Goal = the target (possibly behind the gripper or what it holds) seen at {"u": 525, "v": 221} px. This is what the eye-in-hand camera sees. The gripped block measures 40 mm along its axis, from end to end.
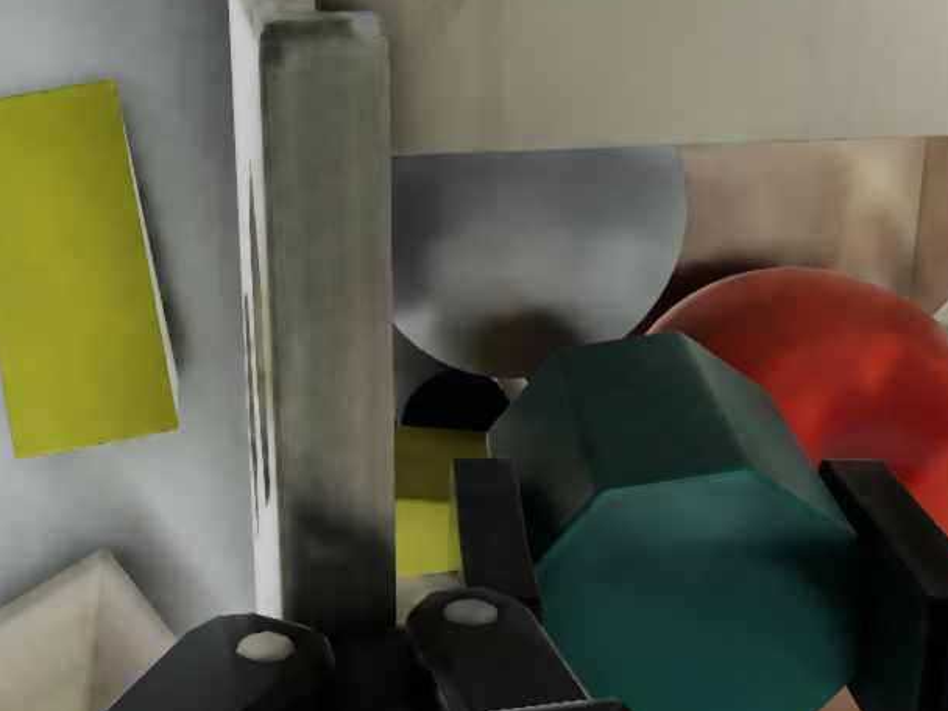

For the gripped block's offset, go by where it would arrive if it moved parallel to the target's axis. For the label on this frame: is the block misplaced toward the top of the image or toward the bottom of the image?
Bottom
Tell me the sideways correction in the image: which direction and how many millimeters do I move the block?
Left, 8.7 mm
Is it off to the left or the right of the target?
right
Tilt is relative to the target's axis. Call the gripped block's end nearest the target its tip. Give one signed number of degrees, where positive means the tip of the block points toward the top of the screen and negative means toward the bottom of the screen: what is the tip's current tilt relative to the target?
3
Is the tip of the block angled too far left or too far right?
Too far right
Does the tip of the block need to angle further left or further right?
Further left
